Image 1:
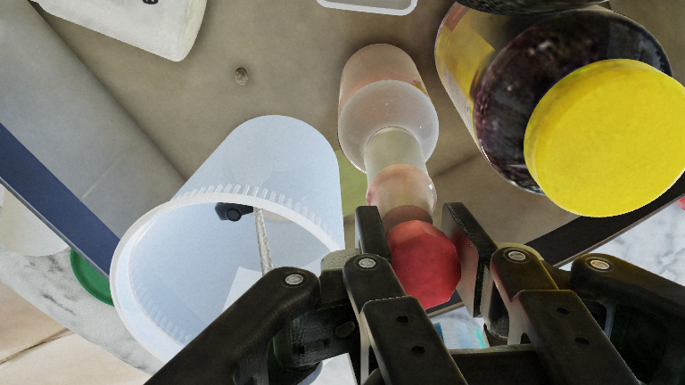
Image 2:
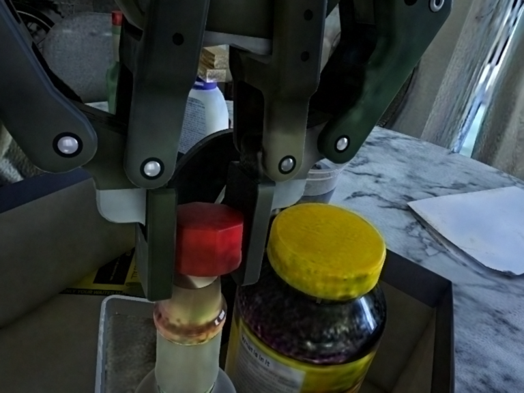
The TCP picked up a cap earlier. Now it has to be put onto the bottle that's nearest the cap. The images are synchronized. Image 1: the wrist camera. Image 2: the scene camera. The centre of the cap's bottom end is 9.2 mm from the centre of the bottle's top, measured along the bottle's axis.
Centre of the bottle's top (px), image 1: [406, 227]
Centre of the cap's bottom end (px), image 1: [412, 256]
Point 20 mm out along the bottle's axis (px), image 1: [413, 263]
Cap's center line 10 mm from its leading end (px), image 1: [419, 267]
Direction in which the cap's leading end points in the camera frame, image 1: [-0.07, -0.24, 0.97]
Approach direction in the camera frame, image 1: [0.01, -0.48, 0.88]
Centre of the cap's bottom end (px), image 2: [203, 257]
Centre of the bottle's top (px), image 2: [193, 269]
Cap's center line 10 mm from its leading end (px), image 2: [204, 228]
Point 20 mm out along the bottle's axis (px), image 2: [195, 221]
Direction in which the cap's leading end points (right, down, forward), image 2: [-0.09, 0.95, 0.29]
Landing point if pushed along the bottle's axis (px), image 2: [201, 278]
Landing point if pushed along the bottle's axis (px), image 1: [409, 240]
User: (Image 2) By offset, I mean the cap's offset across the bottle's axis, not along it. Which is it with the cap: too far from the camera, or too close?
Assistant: Too close to the camera, 4.3 mm.
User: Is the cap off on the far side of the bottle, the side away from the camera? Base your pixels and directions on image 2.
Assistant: No
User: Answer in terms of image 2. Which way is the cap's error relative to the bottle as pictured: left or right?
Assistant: Right
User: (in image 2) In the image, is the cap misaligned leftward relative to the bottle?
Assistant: No
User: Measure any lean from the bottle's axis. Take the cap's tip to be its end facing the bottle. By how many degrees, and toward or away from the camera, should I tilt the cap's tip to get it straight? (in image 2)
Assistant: 15.4 degrees, away from the camera.
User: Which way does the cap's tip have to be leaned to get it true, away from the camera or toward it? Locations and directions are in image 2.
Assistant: Away
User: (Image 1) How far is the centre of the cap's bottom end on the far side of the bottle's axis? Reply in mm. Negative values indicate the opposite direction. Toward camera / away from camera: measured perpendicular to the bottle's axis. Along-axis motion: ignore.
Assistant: 5.2
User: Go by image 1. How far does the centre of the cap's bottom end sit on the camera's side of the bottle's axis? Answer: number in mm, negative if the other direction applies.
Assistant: -5.2
